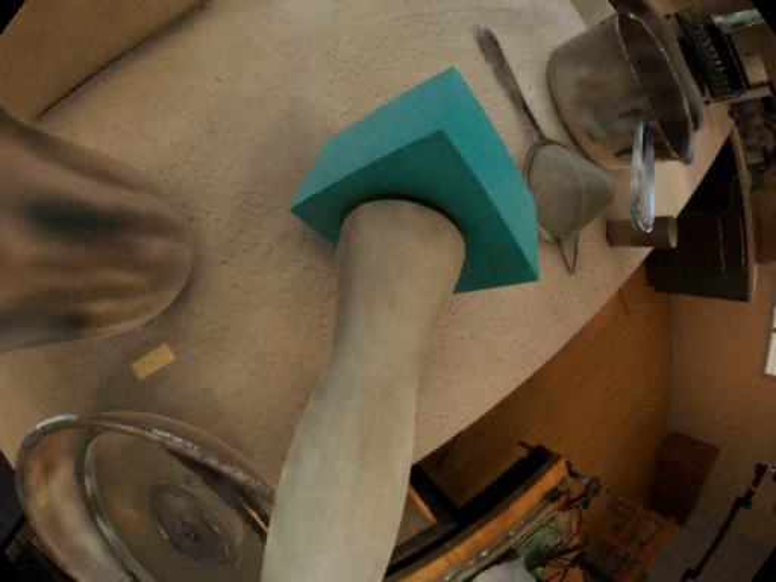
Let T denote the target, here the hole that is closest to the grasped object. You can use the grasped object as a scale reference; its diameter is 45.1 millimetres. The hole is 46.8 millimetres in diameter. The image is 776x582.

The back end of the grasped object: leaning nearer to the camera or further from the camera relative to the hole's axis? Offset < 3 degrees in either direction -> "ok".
ok
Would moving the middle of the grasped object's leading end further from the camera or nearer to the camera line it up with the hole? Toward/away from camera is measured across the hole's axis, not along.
further
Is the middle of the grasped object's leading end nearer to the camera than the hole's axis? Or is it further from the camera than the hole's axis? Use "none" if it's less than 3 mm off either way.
nearer
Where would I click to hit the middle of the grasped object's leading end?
(404, 237)
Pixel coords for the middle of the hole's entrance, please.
(403, 236)
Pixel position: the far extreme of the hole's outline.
(395, 266)
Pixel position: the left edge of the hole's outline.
(344, 222)
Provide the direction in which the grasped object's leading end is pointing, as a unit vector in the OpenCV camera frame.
[0.22, -0.87, 0.43]
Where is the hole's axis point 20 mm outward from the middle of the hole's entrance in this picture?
(392, 280)
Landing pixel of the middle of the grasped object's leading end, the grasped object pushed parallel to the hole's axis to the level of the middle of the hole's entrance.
(406, 229)
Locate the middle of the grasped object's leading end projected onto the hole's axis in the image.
(401, 244)
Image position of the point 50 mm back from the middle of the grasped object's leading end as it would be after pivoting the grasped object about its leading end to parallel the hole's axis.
(371, 371)
